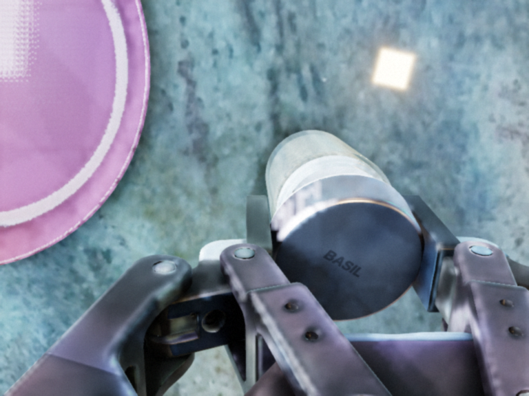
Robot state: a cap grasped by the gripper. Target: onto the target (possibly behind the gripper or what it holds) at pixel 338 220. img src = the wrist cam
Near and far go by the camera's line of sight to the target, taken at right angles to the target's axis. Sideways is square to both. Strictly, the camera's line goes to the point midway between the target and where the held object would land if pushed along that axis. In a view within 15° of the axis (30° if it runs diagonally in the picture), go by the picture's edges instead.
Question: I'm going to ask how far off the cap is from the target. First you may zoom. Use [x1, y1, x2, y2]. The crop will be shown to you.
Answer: [200, 70, 480, 350]
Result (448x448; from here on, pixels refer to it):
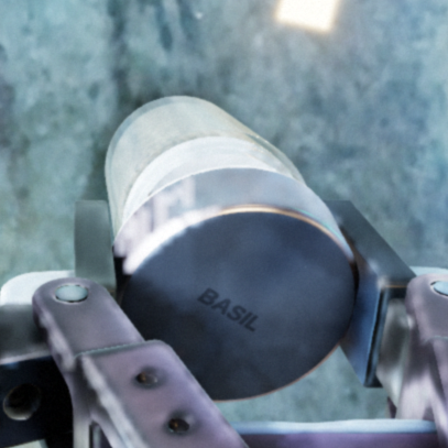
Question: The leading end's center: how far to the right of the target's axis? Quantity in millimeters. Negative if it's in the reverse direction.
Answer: -2.3
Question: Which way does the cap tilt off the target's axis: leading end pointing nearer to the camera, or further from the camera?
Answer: nearer
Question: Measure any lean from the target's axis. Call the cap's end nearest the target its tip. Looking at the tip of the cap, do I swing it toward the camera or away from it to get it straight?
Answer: Away
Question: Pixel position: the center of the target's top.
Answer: (222, 241)
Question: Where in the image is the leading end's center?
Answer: (223, 267)
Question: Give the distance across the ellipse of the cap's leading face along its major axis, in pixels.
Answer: 236 px
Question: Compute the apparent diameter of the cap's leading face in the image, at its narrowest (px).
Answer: 187 px
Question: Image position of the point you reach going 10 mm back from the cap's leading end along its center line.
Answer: (235, 299)
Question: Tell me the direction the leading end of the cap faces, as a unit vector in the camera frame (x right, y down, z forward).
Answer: [-0.09, -0.51, 0.85]
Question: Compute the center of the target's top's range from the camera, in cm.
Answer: 17.3 cm
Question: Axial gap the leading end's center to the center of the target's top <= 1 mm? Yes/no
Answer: no
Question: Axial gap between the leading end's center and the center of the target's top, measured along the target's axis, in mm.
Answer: 14.6 mm
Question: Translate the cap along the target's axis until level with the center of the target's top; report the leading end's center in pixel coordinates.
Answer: (211, 244)
